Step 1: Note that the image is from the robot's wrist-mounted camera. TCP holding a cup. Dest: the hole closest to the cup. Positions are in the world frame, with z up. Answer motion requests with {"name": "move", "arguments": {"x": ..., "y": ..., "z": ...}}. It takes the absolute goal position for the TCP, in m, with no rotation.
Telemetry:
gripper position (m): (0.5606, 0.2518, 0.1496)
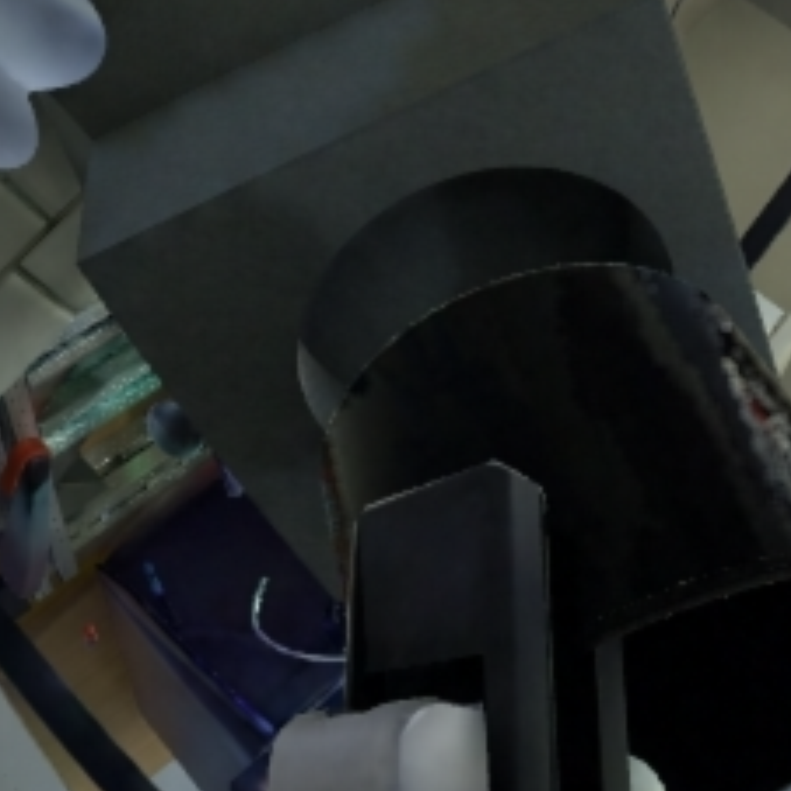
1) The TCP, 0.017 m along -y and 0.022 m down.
{"name": "move", "arguments": {"x": 0.5606, "y": 0.2348, "z": 0.1276}}
